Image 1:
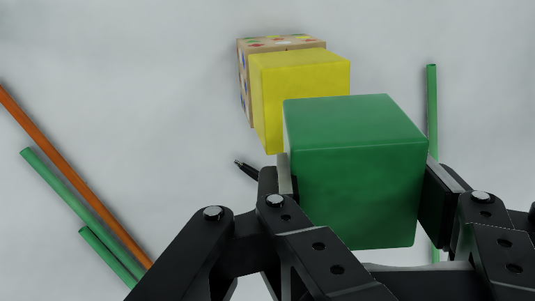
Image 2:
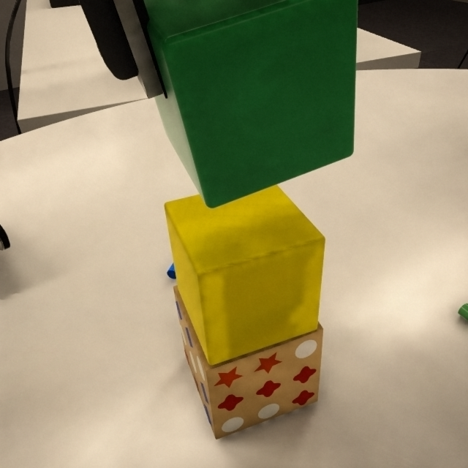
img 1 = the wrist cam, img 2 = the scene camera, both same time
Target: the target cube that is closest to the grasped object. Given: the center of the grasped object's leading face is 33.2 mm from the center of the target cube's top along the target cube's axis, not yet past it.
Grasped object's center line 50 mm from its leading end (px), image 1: (357, 201)
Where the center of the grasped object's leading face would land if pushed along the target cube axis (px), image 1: (314, 121)
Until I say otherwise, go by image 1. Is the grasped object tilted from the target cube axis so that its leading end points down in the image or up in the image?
Up
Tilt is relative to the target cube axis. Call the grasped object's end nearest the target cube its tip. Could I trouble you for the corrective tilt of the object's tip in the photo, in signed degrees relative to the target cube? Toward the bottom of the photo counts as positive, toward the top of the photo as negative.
+5°
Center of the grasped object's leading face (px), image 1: (333, 142)
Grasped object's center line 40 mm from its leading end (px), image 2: (234, 24)
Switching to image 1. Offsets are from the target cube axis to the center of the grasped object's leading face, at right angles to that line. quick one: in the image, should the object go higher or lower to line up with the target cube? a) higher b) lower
a
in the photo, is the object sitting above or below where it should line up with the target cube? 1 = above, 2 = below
2
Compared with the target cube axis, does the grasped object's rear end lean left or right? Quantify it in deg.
Left, 8°
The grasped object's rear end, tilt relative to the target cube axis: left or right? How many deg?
Left, 8°
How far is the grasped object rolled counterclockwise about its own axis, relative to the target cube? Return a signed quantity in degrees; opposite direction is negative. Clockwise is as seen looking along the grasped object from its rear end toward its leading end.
0
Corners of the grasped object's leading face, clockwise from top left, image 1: (282, 97), (388, 91), (379, 182), (285, 187)
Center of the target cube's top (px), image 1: (307, 109)
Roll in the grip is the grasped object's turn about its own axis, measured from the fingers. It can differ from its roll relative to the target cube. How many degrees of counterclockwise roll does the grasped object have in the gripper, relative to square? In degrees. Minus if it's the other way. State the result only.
2
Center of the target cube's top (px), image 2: (239, 218)
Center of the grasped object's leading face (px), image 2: (253, 145)
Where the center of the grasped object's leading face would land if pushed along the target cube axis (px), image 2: (255, 225)
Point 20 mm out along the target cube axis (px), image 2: (237, 173)
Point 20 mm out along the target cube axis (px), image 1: (318, 120)
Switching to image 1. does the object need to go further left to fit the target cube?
yes
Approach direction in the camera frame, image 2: [0.05, 0.80, 0.60]
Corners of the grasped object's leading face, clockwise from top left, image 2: (166, 136), (286, 94), (356, 157), (209, 213)
